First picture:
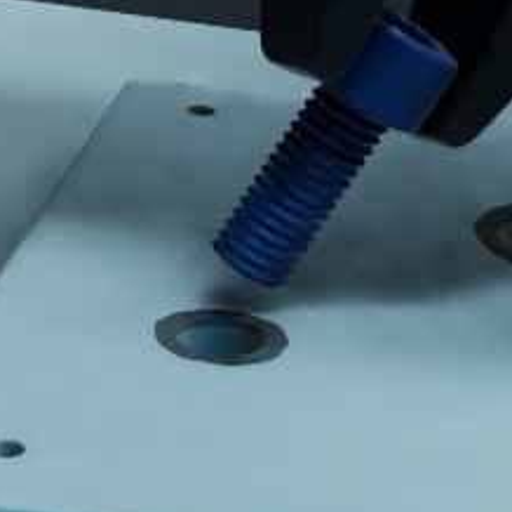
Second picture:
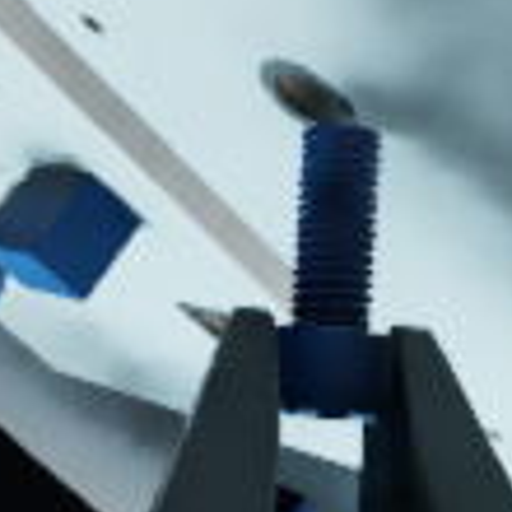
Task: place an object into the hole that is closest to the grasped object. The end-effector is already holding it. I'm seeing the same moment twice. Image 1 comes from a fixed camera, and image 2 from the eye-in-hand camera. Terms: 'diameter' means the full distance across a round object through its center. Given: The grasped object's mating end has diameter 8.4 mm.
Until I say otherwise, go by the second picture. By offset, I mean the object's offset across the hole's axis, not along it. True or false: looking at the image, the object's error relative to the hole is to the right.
True
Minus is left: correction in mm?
-5 mm
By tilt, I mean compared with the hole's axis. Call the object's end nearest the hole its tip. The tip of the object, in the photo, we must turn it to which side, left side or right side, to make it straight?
right
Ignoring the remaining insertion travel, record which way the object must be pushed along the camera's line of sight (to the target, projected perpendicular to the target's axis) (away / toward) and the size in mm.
Away, 7 mm
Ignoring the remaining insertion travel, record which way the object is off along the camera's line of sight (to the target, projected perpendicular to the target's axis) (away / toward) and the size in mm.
Toward, 7 mm
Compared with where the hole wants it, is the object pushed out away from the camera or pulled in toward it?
Pulled in
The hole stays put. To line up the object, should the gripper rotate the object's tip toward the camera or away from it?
Rotate the tip 6° away from the camera.
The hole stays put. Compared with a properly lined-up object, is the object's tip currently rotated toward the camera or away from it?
The tip is rotated 6° toward the camera.
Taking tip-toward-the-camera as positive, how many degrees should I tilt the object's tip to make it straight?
-6 degrees
